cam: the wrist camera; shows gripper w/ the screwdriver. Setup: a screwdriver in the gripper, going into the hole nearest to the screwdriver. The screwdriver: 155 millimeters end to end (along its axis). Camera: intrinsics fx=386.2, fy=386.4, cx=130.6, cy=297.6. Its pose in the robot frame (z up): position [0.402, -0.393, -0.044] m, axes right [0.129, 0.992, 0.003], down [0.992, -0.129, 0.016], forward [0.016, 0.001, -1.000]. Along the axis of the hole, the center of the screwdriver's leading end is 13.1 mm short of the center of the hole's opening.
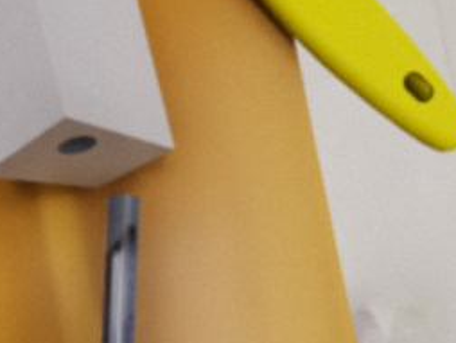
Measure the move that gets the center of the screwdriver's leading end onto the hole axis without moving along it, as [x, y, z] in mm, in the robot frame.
[0.8, -6.6, 0.1]
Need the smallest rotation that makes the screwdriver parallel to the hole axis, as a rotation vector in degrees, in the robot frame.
[0, 0, 17]
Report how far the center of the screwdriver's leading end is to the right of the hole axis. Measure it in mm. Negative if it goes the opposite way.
+6.7
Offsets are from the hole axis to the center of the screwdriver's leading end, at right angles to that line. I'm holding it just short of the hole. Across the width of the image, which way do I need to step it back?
To the left.
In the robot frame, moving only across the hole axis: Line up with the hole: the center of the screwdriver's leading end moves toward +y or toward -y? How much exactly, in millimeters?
-y, 6.6 mm
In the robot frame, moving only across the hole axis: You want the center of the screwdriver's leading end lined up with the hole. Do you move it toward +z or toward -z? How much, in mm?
+z, 0.1 mm
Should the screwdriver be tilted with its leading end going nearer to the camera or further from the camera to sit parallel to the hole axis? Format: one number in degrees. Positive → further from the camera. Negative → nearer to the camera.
0
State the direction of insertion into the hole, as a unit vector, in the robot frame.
[-0.99, -0.12, 0.00]
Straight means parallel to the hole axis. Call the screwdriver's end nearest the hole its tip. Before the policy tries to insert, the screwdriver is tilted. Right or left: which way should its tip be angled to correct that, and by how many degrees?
Left, 17 degrees
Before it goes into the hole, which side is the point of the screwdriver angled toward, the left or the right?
It's angled toward the right.
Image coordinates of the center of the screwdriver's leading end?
[123, 198]
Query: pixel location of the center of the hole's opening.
[77, 145]
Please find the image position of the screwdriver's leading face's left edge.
[106, 197]
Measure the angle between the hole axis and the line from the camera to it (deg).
68 degrees
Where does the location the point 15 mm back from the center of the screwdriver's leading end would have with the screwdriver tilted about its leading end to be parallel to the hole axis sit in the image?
[140, 266]
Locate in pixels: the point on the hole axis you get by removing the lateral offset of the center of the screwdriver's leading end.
[92, 206]
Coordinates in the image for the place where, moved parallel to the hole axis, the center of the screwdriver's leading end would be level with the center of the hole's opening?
[107, 137]
